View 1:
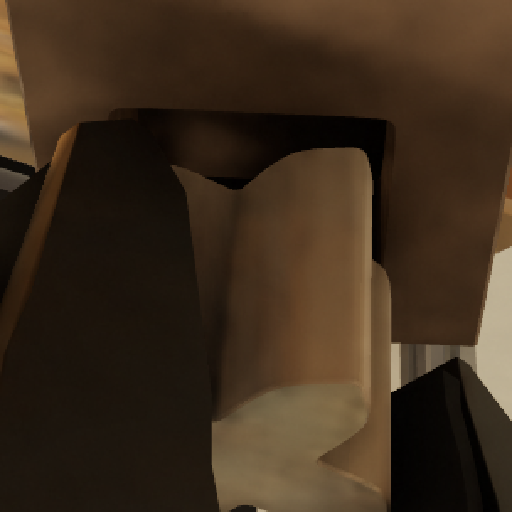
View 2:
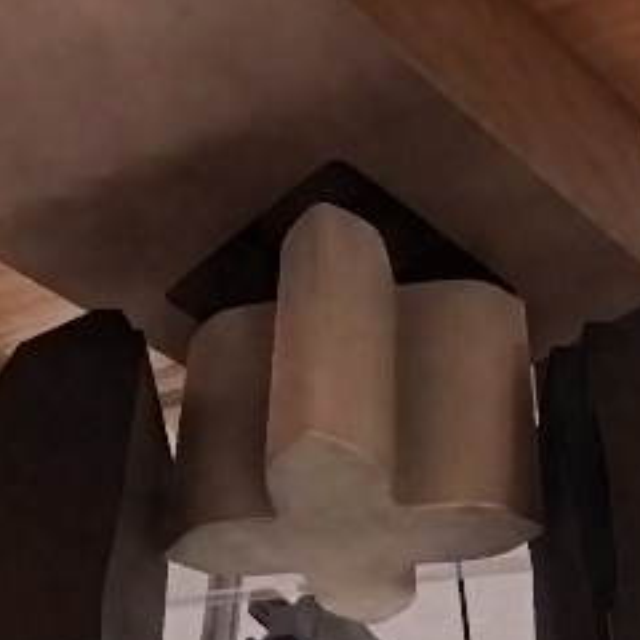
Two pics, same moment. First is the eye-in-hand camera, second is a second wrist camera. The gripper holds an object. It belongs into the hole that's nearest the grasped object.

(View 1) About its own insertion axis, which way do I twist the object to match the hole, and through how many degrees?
Clockwise, through 9 degrees.
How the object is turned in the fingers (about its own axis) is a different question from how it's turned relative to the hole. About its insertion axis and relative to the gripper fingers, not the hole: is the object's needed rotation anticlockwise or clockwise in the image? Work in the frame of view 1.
anticlockwise
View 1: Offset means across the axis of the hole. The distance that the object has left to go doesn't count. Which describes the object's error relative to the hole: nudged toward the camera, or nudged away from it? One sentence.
It's nudged away from the camera.
